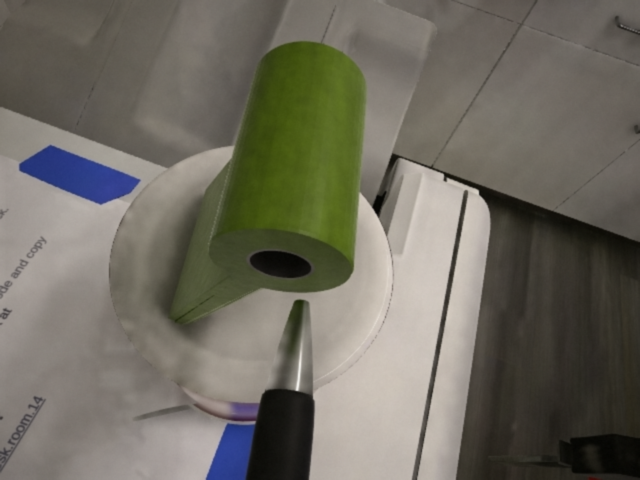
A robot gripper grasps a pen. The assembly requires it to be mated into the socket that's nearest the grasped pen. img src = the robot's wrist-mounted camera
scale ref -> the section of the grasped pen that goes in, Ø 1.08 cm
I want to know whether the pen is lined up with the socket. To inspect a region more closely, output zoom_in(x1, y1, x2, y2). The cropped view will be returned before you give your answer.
zoom_in(140, 140, 480, 480)
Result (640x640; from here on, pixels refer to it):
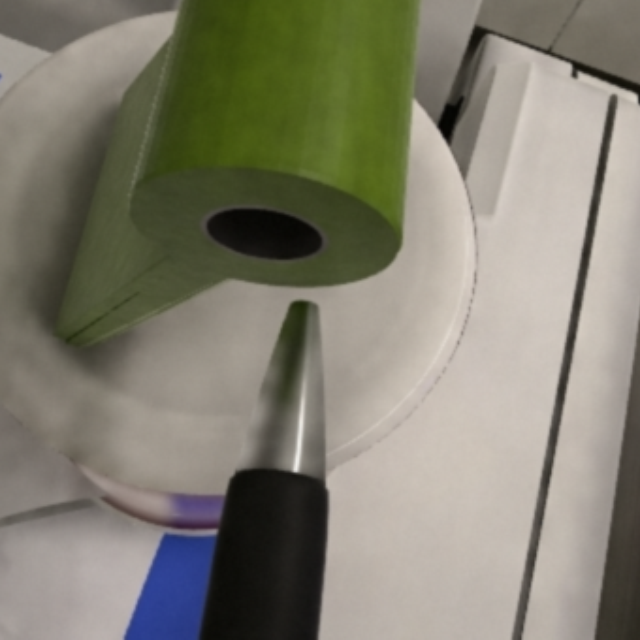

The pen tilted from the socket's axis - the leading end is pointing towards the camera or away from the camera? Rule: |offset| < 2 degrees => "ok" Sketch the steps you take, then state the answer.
Leading end at (304, 306)
20 mm back along its center line: (279, 492)
If it were straight, that would be at (278, 494)
The difference has a component of 2.0 px towards the camera
At about 1.39 px/mm, that's 2.0 / 1.39 = 1.4 mm
Its tail end leans asin(1.4 / 20) = 4° that way, so its leading end points away from the camera
=> away

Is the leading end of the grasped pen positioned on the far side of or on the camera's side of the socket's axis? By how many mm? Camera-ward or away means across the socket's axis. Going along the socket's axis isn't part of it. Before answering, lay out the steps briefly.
Leading end at (304, 306), socket at (264, 235)
Gap along the axis ≈ 2.8 mm
Pushed straight in, it lands at (307, 283)
Its miss has a component of 40.5 px away from the camera
Scale that way ≈ 3.63 px/mm
Offset = 40.5 / 3.63 = 11.2 mm
=> 11.2 mm to the far side

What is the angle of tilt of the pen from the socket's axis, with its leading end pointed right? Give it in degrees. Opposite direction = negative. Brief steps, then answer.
Leading end at (304, 306)
20 mm back along its center line: (279, 492)
If it were straight, that would be at (278, 494)
The difference has a component of 0.6 px left
At about 10.06 px/mm, that's 0.6 / 10.06 = 0.1 mm
Its tail end leans asin(0.1 / 20) = 0° that way
=> 0

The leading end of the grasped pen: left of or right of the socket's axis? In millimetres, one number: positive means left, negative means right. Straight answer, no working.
-5.3

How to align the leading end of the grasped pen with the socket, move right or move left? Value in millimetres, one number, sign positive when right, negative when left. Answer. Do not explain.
-5.3

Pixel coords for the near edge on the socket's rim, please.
(266, 209)

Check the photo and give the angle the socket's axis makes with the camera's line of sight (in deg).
66

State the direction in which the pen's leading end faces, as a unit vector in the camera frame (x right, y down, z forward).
[0.10, -0.83, 0.54]
